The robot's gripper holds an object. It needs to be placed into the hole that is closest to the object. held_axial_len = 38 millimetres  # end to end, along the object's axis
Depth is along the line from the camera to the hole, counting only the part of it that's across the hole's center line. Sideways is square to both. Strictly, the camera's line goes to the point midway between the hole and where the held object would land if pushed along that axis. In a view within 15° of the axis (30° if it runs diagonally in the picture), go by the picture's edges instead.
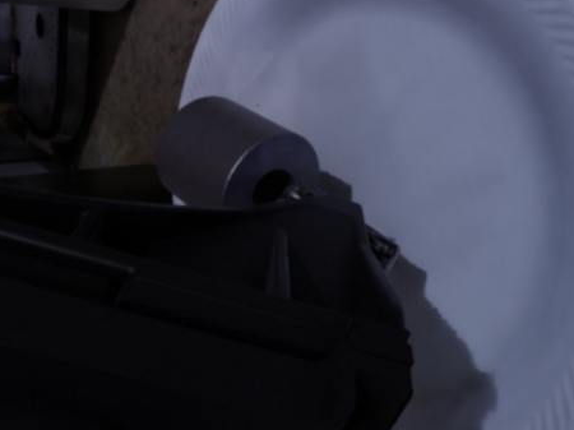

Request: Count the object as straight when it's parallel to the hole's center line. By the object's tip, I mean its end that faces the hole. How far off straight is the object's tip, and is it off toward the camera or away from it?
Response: 22.7°, toward the camera
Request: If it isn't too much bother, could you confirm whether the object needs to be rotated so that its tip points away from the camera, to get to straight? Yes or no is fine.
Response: Yes
